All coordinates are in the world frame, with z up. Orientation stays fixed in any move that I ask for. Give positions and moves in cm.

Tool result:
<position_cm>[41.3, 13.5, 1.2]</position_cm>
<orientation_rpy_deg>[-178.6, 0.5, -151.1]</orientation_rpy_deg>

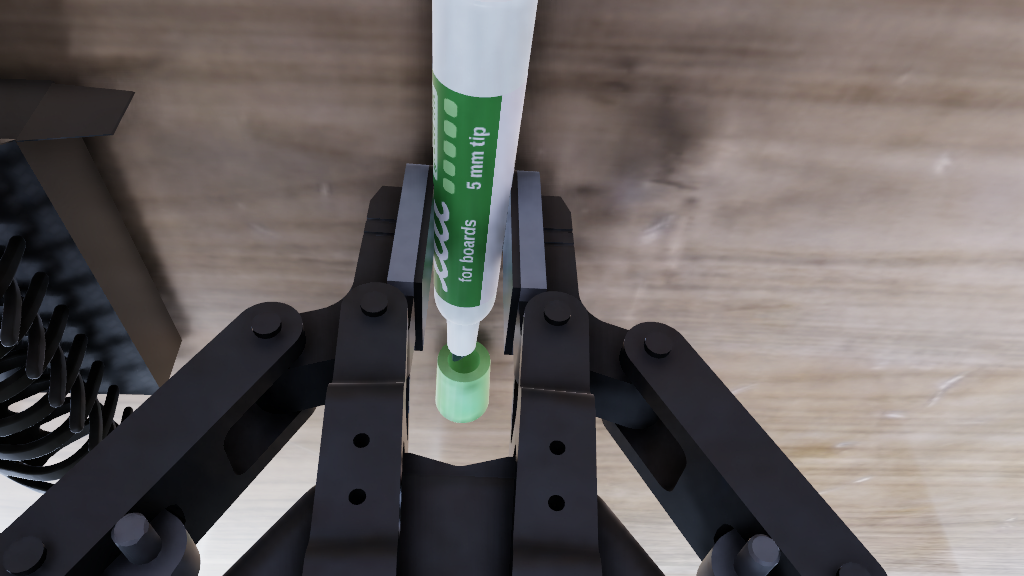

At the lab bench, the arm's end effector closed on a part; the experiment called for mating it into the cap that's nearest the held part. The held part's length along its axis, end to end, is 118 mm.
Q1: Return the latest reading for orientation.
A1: [-178.6, 0.5, -151.1]

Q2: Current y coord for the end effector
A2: 13.5 cm
